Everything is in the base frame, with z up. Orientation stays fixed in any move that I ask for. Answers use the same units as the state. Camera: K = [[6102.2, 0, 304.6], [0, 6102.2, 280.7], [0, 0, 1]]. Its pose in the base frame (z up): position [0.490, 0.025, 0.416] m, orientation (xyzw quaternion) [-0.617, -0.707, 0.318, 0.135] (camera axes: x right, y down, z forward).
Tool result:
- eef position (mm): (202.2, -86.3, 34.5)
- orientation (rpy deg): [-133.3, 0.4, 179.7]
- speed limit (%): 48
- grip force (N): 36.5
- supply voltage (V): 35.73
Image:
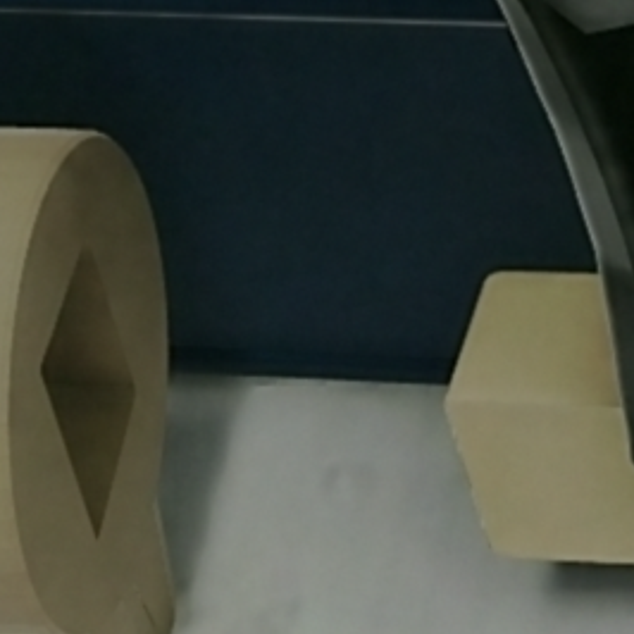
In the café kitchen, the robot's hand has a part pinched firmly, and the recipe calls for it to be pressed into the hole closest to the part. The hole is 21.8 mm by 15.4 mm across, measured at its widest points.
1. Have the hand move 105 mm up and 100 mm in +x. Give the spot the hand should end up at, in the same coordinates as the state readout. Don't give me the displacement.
(302.2, -86.3, 139.5)
